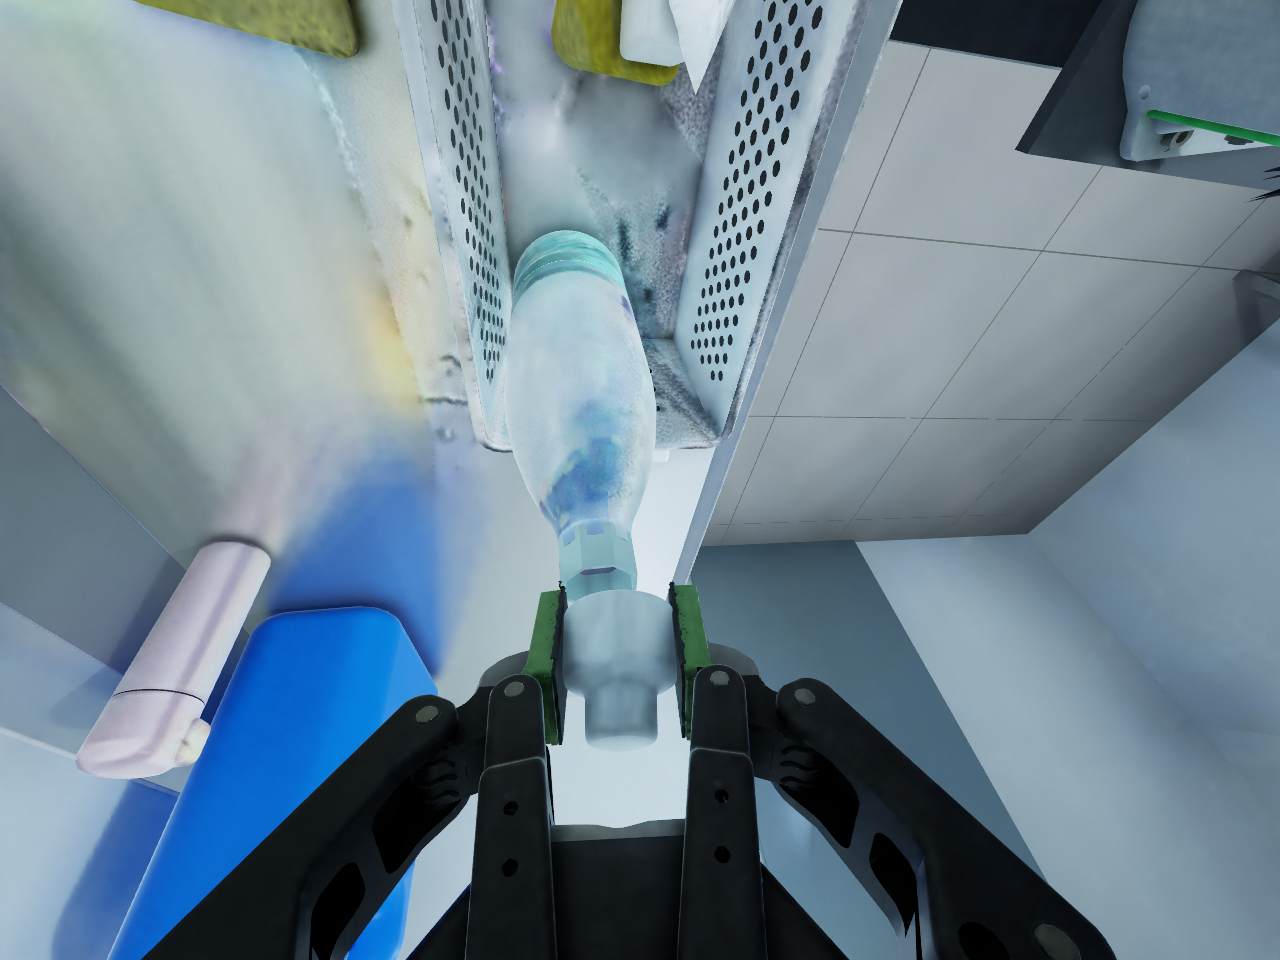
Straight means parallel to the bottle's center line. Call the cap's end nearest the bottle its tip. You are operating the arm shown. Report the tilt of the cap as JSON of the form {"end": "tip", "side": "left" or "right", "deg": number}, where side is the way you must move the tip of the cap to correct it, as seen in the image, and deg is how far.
{"end": "tip", "side": "left", "deg": 6}
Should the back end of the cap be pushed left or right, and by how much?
Right, 6°
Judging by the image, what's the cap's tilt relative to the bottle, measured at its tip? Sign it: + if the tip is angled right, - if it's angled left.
6°
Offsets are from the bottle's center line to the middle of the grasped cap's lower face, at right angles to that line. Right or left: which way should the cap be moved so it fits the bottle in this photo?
left
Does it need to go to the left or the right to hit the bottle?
left
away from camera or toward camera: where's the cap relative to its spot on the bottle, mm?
toward camera, 13.3 mm
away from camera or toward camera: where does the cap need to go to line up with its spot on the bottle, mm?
away from camera, 13.3 mm
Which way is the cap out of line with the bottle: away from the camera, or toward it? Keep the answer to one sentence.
It is out of line toward the camera.
